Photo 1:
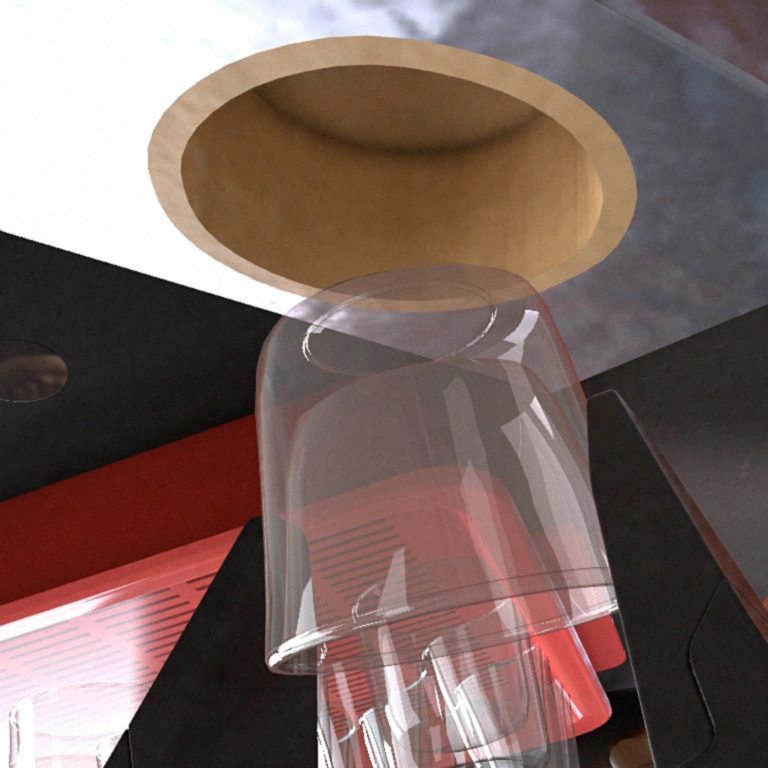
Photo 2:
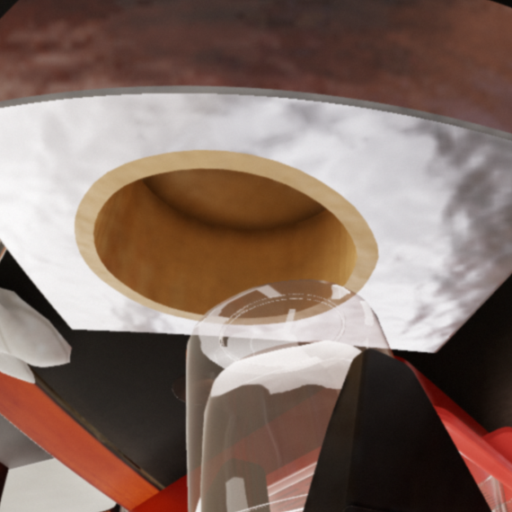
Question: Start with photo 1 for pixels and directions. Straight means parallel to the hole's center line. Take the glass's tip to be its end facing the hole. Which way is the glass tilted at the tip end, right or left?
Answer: Left
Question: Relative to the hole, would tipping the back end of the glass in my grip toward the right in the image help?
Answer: No
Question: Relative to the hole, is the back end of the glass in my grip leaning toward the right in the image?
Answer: Yes
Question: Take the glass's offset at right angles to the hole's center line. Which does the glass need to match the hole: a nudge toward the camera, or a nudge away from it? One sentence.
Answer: It needs a nudge toward the camera.
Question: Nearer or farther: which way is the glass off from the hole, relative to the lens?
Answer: Farther
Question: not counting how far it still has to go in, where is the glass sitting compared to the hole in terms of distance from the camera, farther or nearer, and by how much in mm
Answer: farther, 24.9 mm
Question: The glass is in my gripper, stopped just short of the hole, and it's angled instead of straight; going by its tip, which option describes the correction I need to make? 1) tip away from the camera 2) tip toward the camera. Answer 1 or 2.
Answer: 2
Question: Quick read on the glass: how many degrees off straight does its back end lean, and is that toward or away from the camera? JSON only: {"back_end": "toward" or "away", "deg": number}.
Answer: {"back_end": "toward", "deg": 2}
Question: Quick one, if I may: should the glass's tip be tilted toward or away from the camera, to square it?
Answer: Toward
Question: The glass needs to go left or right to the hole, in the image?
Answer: Left
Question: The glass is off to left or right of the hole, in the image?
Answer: Right
